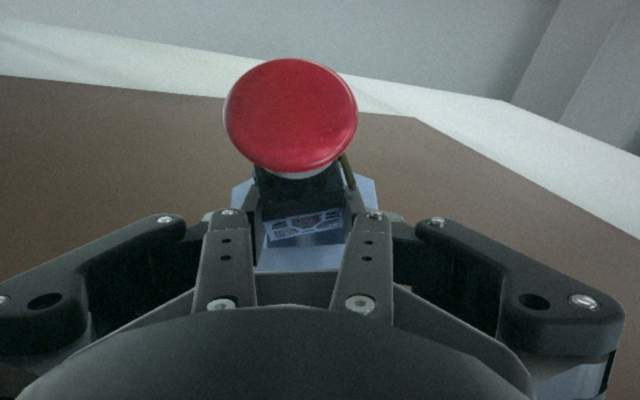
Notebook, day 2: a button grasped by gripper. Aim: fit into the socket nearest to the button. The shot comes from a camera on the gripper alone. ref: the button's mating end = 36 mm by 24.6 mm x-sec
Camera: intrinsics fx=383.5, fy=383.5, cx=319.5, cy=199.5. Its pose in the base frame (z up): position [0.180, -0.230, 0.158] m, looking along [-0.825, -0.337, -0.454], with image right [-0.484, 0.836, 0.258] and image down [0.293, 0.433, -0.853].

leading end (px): (302, 212)
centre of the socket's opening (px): (303, 218)
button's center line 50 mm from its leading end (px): (294, 157)
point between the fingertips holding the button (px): (304, 205)
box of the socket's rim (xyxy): [259, 190, 350, 248]
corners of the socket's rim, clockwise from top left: (261, 194), (344, 190), (350, 243), (259, 248)
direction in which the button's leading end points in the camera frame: [0.02, 0.42, 0.91]
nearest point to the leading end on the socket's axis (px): (303, 213)
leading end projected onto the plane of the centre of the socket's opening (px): (303, 217)

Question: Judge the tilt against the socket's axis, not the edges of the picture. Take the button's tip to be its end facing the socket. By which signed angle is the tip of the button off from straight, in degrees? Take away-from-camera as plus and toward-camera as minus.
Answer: +10°

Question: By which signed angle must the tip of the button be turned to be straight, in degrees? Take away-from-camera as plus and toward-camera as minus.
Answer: -10°

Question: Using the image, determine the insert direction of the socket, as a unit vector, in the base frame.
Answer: [-0.53, 0.00, -0.85]

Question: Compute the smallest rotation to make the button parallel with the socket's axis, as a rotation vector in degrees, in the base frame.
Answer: [5, -8, -3]

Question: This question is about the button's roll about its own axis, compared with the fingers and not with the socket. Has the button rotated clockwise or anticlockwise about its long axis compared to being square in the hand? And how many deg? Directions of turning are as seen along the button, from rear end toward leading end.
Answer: anticlockwise, 10°

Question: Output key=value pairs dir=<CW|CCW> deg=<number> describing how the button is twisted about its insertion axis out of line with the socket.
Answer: dir=CCW deg=9

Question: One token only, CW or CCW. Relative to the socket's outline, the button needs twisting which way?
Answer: CW

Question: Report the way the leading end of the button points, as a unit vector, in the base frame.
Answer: [-0.64, -0.11, -0.76]
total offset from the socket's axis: 0.2 mm
